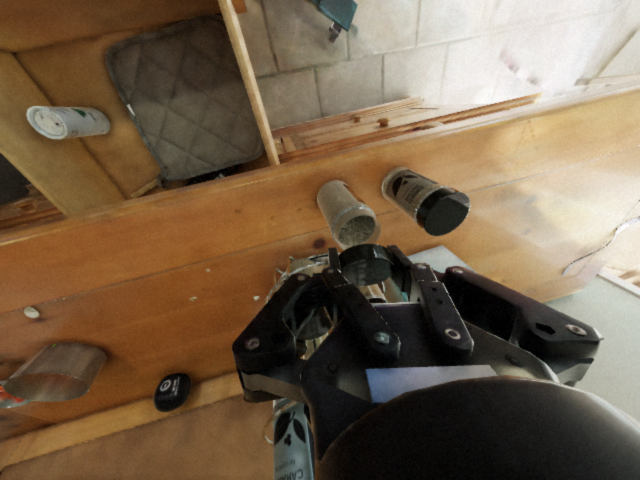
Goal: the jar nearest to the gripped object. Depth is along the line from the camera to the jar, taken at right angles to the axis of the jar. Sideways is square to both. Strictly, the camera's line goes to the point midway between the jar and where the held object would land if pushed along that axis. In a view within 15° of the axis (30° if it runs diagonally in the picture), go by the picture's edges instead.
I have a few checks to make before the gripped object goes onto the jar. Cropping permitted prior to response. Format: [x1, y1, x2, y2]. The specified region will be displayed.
[280, 180, 390, 290]
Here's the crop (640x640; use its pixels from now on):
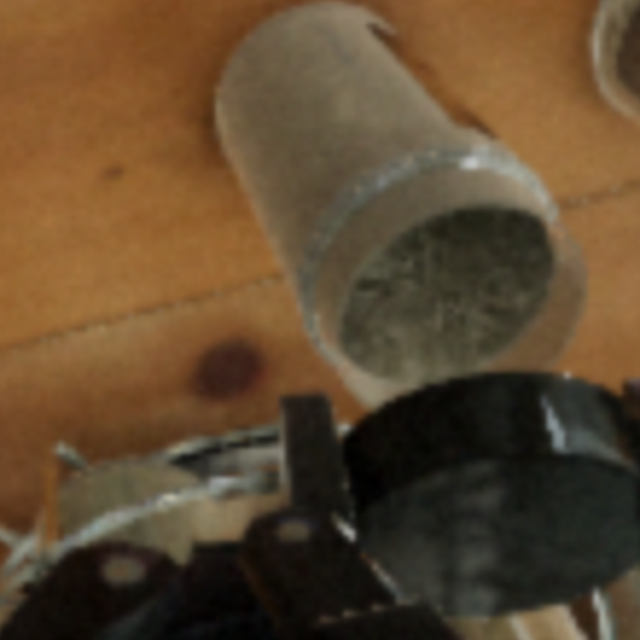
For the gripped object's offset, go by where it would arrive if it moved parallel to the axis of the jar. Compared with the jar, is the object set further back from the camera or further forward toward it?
Further back
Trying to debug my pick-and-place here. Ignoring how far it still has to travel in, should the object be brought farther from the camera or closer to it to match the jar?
Closer
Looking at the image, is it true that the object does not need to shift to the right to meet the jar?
No
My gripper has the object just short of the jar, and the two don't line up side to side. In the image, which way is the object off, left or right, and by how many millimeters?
Left, 8.6 mm
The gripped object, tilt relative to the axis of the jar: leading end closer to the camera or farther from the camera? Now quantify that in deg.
Closer, 10 deg
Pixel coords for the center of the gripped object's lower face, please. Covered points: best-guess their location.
(483, 466)
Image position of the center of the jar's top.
(461, 319)
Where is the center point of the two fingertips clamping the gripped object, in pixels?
(470, 445)
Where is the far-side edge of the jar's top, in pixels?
(512, 402)
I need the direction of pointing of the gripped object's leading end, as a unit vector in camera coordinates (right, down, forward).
[-0.02, -0.78, 0.63]
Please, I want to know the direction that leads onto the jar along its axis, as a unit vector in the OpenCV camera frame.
[-0.20, -0.55, 0.81]
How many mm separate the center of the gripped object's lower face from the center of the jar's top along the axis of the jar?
20.7 mm
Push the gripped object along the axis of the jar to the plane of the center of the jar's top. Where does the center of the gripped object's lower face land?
(433, 381)
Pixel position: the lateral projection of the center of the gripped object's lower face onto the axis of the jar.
(516, 400)
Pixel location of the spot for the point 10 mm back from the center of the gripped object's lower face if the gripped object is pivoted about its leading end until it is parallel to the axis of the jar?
(511, 514)
